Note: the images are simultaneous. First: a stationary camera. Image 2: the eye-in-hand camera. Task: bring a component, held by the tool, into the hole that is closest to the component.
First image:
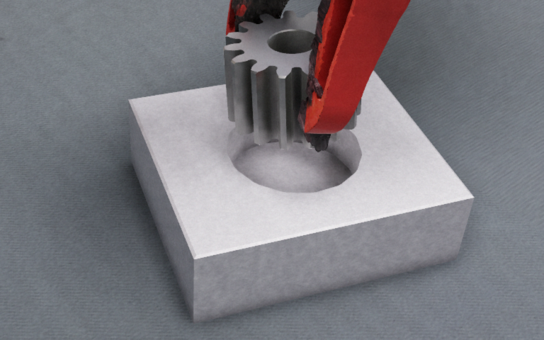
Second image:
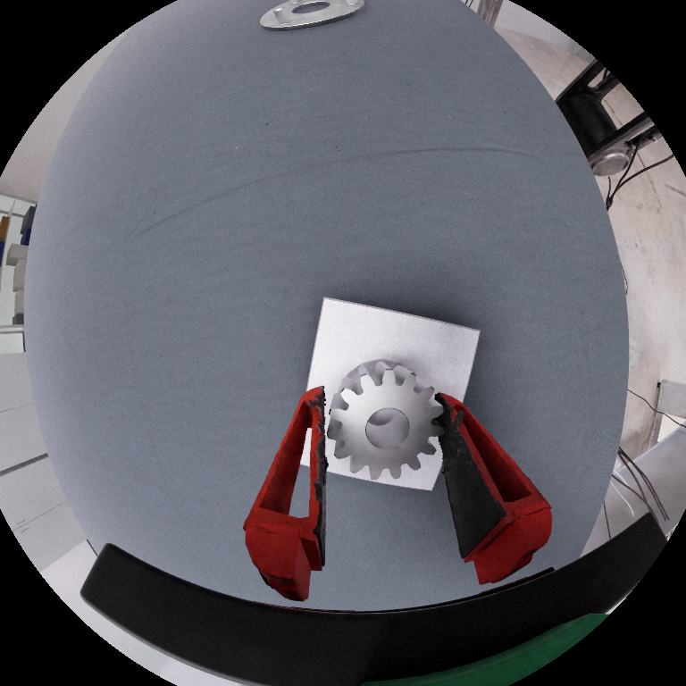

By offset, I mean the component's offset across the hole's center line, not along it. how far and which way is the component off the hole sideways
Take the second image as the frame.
0.9 mm left
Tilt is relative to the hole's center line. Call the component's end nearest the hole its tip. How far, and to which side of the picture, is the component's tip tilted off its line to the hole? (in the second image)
6° to the left
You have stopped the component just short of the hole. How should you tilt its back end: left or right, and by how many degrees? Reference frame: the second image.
Left, 6°
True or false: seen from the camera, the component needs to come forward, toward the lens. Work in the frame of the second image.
False
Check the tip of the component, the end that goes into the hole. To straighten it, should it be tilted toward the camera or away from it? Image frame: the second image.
Toward the camera
